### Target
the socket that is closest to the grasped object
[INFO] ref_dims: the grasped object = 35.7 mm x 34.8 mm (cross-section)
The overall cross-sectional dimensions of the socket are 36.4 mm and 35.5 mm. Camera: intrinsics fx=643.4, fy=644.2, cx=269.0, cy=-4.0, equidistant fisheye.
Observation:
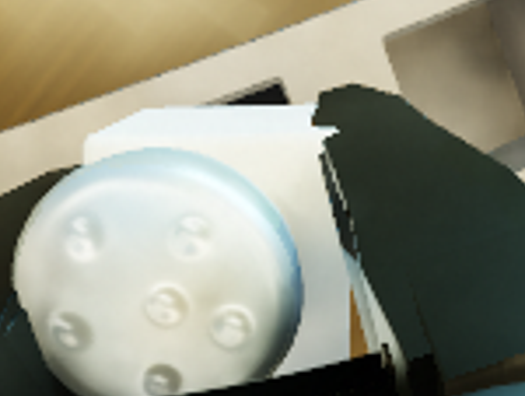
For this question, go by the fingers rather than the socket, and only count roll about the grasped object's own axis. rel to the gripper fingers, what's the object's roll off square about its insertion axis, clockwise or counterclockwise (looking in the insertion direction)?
clockwise

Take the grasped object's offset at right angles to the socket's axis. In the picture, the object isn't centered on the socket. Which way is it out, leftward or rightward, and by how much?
Rightward, 2.1 mm

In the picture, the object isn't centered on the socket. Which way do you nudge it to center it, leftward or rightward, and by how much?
Leftward, 2.1 mm

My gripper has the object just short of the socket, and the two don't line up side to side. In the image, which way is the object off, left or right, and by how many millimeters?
Right, 2.1 mm

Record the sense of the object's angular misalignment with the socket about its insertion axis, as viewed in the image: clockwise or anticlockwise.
clockwise

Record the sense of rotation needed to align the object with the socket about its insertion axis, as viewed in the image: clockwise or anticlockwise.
anticlockwise
